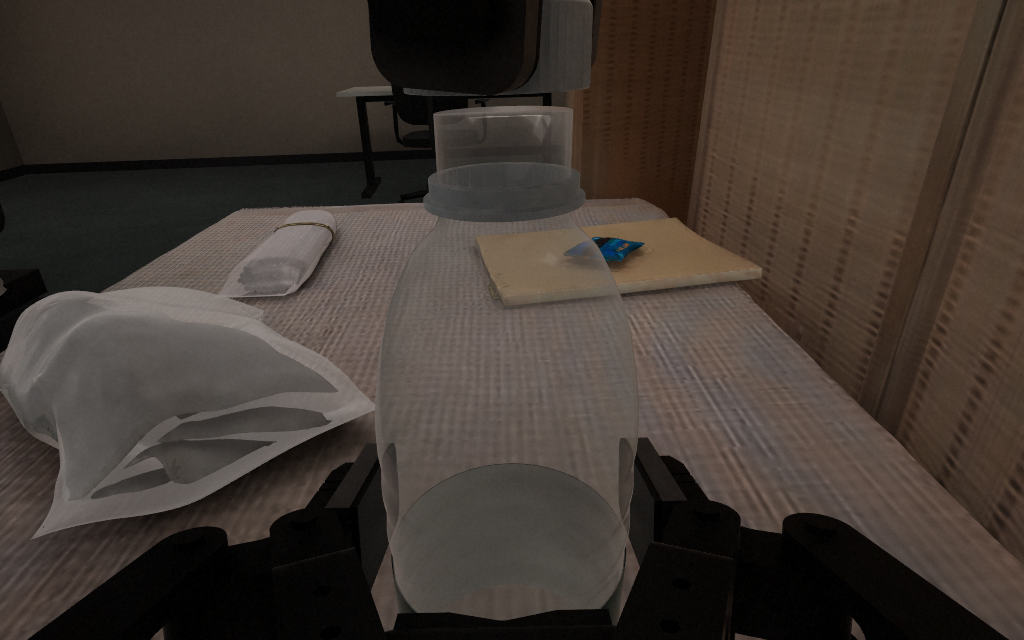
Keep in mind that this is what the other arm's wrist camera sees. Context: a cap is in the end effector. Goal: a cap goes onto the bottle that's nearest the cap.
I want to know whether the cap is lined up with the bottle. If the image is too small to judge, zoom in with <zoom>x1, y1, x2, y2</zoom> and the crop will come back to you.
<zoom>350, 0, 710, 360</zoom>
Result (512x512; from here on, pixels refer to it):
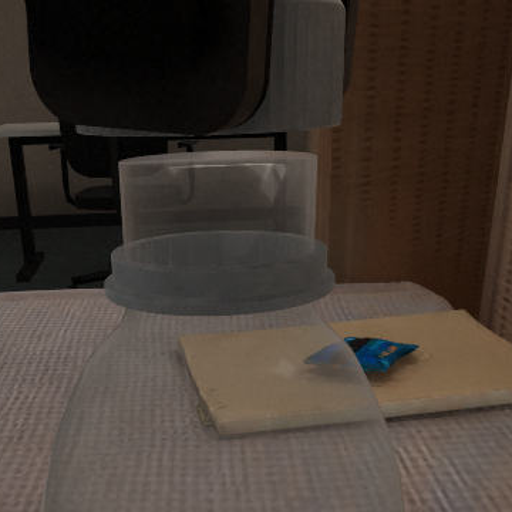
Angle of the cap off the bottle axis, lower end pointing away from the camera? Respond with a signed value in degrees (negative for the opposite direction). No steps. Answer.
0
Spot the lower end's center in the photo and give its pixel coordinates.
(209, 127)
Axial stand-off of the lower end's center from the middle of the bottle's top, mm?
4.2 mm
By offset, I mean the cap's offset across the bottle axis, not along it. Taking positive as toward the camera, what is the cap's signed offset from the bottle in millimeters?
+10.1 mm
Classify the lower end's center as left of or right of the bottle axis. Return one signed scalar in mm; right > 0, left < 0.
-1.0
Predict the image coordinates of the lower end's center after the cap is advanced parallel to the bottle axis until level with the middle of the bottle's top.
(210, 165)
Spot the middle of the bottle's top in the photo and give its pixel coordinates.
(218, 157)
